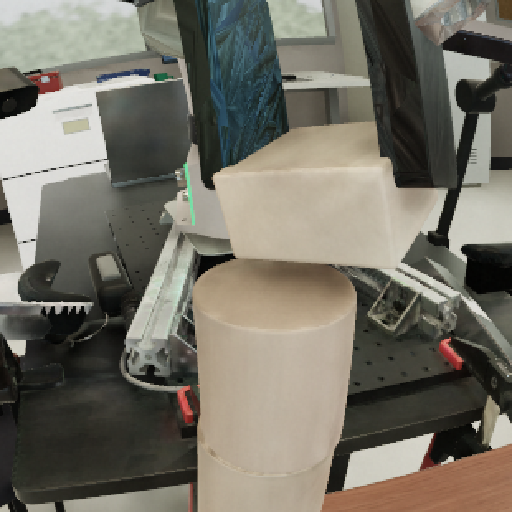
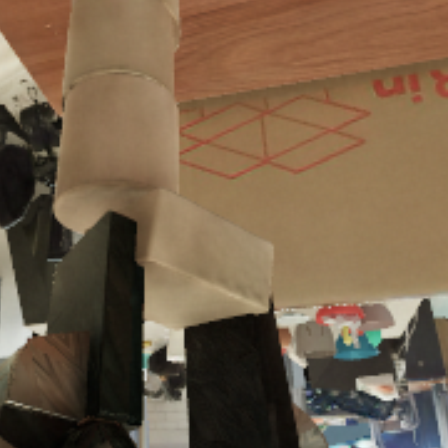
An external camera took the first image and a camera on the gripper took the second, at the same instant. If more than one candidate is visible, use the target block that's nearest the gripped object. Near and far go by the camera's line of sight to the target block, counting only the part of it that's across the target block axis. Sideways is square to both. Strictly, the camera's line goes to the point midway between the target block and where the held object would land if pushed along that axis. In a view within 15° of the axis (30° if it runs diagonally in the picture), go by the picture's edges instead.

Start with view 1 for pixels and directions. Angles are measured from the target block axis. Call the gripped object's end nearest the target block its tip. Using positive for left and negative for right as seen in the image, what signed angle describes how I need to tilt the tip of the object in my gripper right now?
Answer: 10.4°
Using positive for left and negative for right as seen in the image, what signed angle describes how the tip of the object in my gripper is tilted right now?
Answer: -10.4°
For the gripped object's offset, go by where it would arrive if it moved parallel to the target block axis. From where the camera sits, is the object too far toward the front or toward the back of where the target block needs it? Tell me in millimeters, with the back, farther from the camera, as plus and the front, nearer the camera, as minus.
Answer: +8.0 mm
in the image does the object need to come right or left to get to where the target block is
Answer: left
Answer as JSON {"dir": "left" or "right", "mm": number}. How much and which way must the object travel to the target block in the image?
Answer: {"dir": "left", "mm": 12.1}
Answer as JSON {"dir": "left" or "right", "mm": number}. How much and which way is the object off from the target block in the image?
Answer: {"dir": "right", "mm": 12.1}
